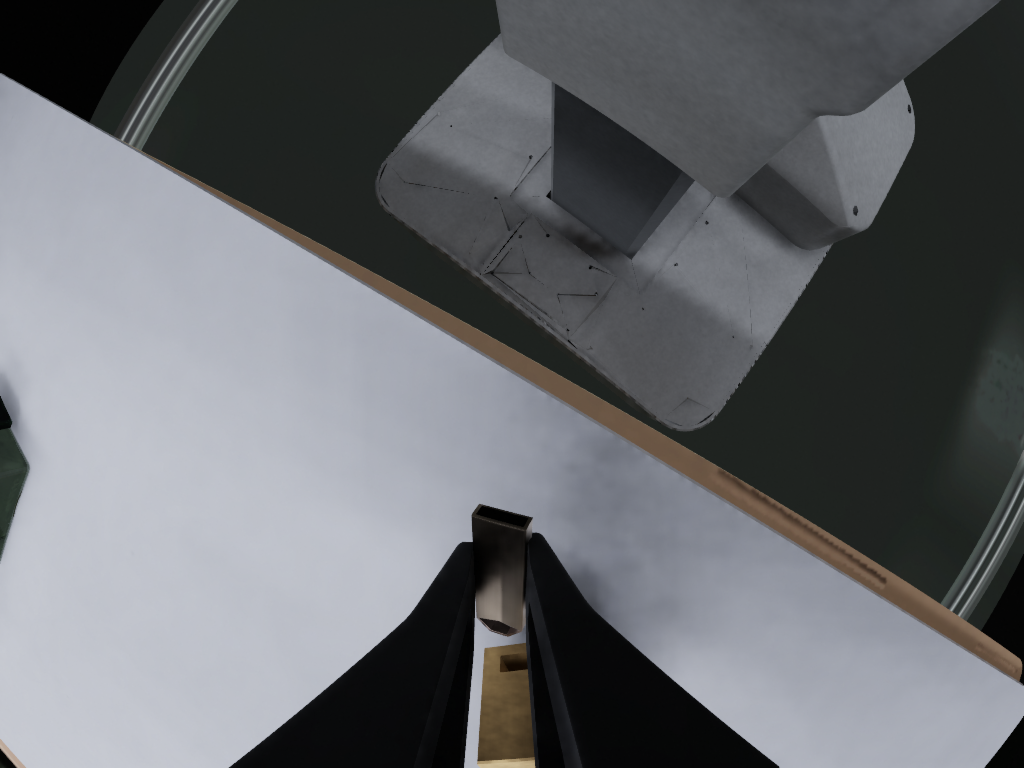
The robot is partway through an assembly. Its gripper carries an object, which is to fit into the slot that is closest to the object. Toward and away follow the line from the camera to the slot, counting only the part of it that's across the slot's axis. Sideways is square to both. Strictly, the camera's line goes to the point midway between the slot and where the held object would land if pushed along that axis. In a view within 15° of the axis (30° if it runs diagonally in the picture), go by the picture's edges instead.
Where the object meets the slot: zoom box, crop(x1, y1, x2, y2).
crop(340, 470, 620, 750)
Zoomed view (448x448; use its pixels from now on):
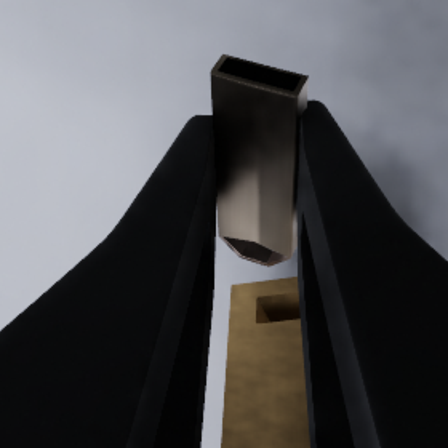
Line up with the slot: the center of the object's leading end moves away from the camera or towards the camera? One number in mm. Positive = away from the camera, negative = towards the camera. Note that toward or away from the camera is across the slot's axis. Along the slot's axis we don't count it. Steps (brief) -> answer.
Leading end at (259, 252), slot at (292, 306)
Gap along the axis ≈ 22.1 mm
Pushed straight in, it lands at (293, 322)
Its miss has a component of 15.3 px towards the camera
Scale that way ≈ 4.53 px/mm
Offset = 15.3 / 4.53 = 3.4 mm
Final answer: +3.4
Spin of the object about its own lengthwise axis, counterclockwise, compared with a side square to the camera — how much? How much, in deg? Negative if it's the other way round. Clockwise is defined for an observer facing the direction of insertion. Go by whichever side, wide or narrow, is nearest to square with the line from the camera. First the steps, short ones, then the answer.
Across its leading end, its midline runs from (236, 245) to (281, 259)
Square to the camera, that would run from (235, 252) to (283, 252)
So it's rolled about 22° clockwise
Final answer: -22
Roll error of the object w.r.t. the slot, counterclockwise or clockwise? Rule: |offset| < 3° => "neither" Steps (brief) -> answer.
Across its leading end, its midline runs from (236, 245) to (281, 259)
Matched to the slot, that would run from (235, 251) to (283, 253)
So it's rolled about 20° clockwise
Final answer: Clockwise
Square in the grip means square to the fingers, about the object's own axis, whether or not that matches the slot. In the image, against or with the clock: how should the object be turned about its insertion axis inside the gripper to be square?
against the clock
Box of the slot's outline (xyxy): [255, 287, 329, 324]
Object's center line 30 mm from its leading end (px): (259, 116)
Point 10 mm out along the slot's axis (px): (278, 276)
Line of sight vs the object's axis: 37°
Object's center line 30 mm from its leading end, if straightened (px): (197, 122)
